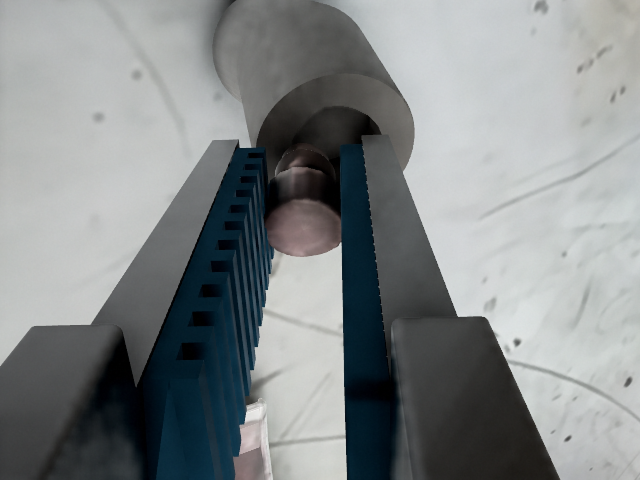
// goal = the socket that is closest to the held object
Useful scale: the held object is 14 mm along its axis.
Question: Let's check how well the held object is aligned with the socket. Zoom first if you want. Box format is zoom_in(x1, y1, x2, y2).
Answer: zoom_in(180, 50, 450, 320)
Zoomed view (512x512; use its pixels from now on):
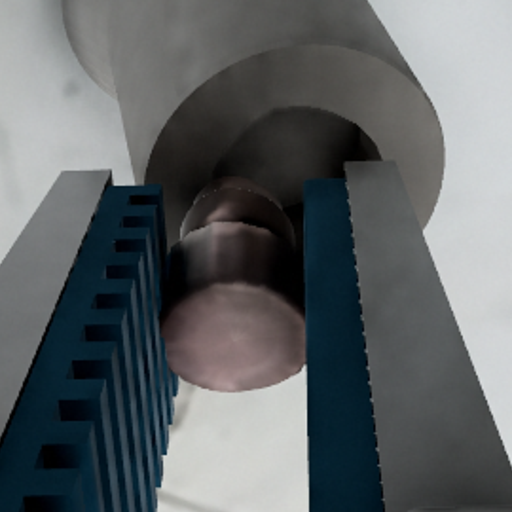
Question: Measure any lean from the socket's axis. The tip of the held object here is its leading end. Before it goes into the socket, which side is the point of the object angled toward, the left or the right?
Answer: It's angled toward the right.
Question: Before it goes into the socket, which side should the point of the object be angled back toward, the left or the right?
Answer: It should be angled back toward the left.
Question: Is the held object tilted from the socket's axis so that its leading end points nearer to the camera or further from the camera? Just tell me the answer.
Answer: nearer
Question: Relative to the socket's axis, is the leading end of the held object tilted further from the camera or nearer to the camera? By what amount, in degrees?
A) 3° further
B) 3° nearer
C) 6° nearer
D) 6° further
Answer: B
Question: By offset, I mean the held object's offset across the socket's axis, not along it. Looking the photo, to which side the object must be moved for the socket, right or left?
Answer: Right
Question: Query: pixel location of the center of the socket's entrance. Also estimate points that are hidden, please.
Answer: (296, 188)
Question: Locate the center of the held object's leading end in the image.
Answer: (237, 212)
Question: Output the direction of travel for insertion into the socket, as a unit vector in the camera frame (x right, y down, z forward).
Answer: [-0.19, -0.63, 0.75]
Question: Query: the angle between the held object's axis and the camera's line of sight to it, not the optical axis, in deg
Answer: 39°
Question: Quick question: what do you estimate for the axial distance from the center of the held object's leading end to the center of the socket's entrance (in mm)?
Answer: 2 mm
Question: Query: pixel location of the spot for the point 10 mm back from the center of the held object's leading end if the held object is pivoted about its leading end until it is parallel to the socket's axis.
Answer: (261, 288)
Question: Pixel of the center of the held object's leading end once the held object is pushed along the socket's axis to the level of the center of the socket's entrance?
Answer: (232, 198)
